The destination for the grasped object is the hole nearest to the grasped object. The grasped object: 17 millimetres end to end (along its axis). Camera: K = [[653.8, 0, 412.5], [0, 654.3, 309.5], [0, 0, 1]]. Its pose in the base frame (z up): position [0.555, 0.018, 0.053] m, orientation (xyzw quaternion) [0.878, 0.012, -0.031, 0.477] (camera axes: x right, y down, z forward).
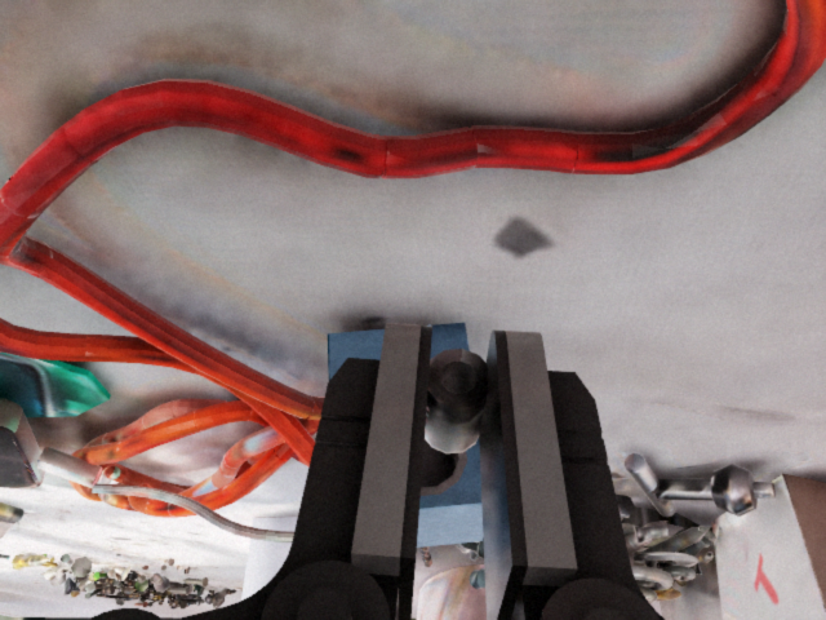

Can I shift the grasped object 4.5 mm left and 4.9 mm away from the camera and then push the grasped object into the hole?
Not yet. Tilt the grasped object's back end 3.8° towards the camera, pivoting on its leading end. Then make that move, and slide it straight in.
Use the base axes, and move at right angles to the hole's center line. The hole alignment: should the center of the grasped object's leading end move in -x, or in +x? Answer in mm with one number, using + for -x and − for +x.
4.5
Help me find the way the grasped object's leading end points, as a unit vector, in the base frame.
[-0.03, -1.00, 0.07]
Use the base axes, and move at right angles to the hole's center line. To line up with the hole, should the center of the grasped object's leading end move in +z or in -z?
-z
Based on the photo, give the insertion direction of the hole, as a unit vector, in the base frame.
[0.00, -1.00, 0.00]
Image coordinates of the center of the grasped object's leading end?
(450, 429)
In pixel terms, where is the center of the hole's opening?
(424, 453)
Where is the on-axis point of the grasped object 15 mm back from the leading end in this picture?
(457, 384)
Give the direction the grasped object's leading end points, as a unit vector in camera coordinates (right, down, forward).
[-0.02, 0.60, 0.80]
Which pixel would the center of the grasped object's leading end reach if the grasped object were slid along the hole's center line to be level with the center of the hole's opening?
(445, 478)
